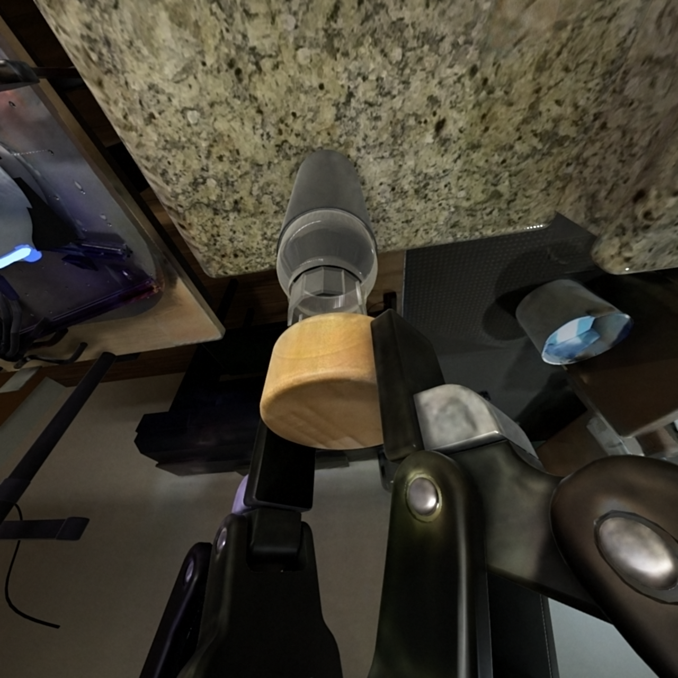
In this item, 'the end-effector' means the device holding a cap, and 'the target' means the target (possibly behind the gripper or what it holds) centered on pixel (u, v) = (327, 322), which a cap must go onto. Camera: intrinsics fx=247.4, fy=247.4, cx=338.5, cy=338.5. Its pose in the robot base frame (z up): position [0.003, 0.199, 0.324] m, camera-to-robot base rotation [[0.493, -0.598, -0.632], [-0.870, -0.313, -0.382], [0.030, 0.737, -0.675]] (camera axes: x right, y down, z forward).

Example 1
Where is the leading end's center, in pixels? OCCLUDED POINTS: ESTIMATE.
x=340, y=362
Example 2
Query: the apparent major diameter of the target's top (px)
80
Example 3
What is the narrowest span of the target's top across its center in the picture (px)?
58
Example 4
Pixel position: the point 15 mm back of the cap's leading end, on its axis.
x=340, y=398
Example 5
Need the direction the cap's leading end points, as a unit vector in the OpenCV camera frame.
[0.00, -0.72, 0.69]
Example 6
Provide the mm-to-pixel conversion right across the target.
1.9
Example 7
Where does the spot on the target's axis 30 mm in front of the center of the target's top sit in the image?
x=326, y=367
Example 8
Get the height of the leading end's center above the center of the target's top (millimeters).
41
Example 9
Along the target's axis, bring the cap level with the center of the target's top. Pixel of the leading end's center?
x=337, y=294
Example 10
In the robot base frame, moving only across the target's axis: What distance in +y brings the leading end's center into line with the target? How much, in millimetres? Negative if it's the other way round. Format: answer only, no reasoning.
-4
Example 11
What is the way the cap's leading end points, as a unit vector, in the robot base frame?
[-0.01, -0.04, -1.00]
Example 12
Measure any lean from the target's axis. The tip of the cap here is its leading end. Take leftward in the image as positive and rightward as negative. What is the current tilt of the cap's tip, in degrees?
-2°
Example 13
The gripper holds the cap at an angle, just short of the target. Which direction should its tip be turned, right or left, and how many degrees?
Left, 2 degrees
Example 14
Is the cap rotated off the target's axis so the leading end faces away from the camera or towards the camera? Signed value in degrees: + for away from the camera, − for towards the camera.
1
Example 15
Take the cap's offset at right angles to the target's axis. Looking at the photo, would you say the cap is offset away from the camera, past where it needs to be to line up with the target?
No
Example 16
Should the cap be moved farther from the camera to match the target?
Yes
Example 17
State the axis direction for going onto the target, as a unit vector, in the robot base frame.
[0.00, 0.00, -1.00]
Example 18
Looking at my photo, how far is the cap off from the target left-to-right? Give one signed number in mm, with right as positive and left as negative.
+6 mm
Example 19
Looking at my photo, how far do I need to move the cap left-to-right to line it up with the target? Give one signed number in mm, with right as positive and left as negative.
-6 mm
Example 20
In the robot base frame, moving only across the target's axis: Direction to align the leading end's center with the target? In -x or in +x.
-x
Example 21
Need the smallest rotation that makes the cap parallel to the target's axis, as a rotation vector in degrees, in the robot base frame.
[2, -1, 0]
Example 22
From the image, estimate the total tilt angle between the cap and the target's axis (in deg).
2
